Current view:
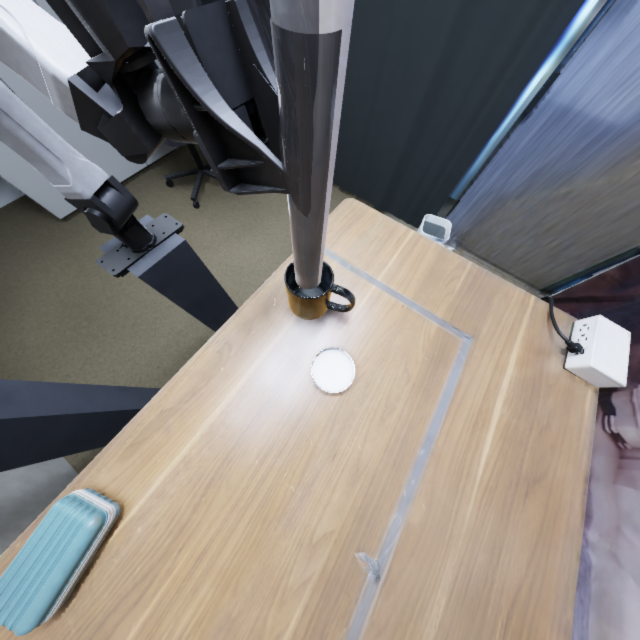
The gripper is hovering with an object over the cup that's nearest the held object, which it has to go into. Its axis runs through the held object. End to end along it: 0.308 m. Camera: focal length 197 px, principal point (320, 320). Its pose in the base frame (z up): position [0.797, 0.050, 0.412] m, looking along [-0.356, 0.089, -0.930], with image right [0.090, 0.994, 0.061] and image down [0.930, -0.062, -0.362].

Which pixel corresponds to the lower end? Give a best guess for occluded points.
(308, 278)

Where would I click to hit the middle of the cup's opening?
(309, 276)

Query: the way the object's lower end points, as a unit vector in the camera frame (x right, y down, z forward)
[-0.06, 0.36, 0.93]

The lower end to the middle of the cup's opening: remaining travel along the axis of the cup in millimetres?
Hard to tell from this far: about 0 to 23 mm. A closer look would help.

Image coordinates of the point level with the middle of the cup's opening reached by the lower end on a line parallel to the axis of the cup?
(308, 279)

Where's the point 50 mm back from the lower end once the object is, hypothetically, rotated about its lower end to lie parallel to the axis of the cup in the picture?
(308, 260)

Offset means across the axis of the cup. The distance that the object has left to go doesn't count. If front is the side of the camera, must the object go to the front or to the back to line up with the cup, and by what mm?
To the back, 6.5 mm.

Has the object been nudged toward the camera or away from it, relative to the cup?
Toward it

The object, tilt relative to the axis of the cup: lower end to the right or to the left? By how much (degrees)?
0°

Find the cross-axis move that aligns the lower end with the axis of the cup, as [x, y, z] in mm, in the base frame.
[-6.3, 2.5, 0.0]

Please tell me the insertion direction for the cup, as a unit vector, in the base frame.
[0.00, 0.00, -1.00]

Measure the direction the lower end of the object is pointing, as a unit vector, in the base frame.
[0.00, 0.00, -1.00]

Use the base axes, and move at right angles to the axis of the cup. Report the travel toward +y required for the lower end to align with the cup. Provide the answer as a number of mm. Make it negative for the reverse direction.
2.5
